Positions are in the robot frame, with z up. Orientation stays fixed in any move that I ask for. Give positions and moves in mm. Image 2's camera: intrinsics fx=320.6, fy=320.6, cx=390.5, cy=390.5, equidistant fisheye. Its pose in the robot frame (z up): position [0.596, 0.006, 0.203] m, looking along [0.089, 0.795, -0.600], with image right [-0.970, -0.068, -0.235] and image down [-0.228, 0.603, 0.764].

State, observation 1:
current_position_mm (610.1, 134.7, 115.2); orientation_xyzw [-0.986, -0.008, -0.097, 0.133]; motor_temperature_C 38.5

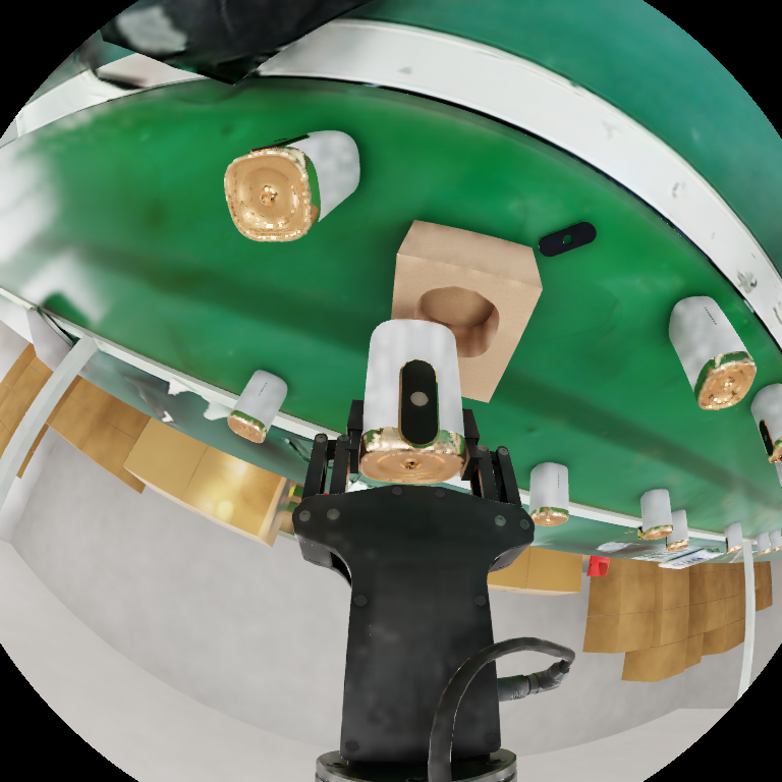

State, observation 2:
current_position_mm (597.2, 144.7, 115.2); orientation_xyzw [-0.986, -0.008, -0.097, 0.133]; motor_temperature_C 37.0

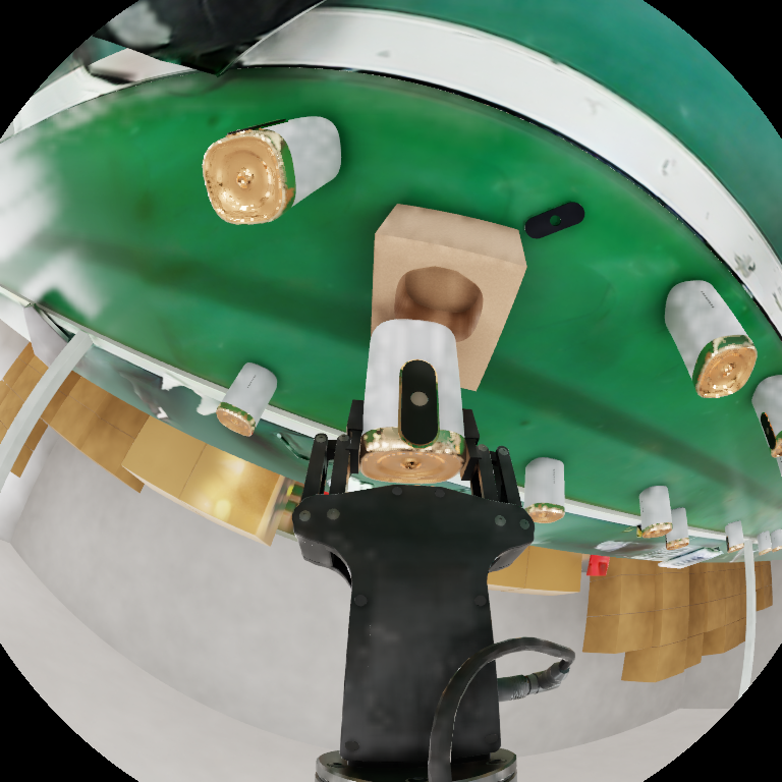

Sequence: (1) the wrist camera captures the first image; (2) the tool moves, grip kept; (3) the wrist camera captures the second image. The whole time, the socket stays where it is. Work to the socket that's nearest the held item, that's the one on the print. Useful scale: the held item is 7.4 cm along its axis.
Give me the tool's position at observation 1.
(610.1, 134.7, 115.2)

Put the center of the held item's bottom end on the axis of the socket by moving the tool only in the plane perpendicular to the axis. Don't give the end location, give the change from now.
(-9.7, -17.7, 0.0)

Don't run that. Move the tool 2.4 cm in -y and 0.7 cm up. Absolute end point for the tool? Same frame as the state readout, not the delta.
(597.2, 120.7, 122.2)
